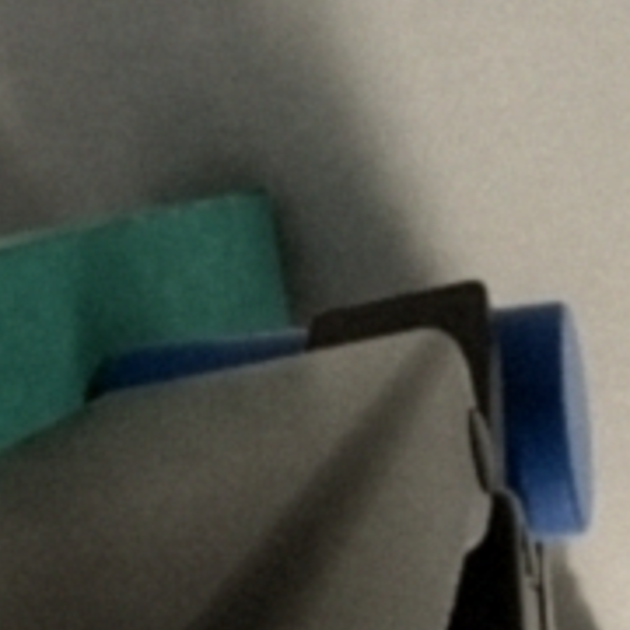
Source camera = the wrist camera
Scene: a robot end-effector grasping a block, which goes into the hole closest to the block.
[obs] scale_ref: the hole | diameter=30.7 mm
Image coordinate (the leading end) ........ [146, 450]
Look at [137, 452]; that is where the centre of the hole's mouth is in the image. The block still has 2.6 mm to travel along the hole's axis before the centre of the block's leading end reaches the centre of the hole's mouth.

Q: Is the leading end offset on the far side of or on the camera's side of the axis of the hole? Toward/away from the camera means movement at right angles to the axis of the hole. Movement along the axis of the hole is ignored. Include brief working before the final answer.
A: Leading end at [146, 450], hole at [137, 452]
Gap along the axis ≈ 2.6 mm
Pushed straight in, it lands at [130, 451]
Its miss has a component of 7.6 px towards the camera
Scale that way ≈ 3.51 px/mm
Offset = 7.6 / 3.51 = 2.2 mm
=> camera's side
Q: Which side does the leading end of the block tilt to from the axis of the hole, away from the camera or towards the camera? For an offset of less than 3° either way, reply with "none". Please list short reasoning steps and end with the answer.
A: If it were straight, the block would be seen about 60° from end-on
It's seen about 61° from end-on
Its rear end leans 61 - 60 = 1° away from the camera, so its leading end points towards the camera
=> none
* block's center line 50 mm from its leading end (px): [500, 425]
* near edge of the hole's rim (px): [79, 454]
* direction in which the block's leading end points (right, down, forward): [-0.96, 0.13, 0.24]
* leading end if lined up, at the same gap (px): [153, 451]
